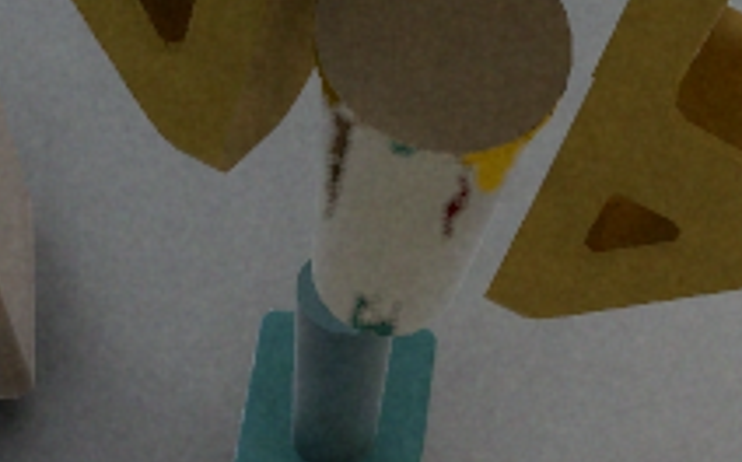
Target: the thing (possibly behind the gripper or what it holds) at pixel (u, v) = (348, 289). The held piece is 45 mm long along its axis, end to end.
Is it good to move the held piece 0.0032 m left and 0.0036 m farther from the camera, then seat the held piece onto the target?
Not yet. Swing the held piece's top 10 degrees farther from the camera, pivoting on its bottom. Then make that move, and push it straight on.
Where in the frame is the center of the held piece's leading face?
(388, 266)
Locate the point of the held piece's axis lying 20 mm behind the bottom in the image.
(409, 185)
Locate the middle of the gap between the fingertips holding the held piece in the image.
(370, 219)
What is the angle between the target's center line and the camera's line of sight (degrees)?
27
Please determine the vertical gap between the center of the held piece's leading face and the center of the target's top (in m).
0.0123
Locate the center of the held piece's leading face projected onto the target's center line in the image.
(354, 225)
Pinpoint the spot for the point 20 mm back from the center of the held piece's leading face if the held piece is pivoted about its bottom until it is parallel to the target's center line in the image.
(406, 142)
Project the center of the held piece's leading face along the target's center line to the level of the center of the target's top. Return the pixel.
(379, 326)
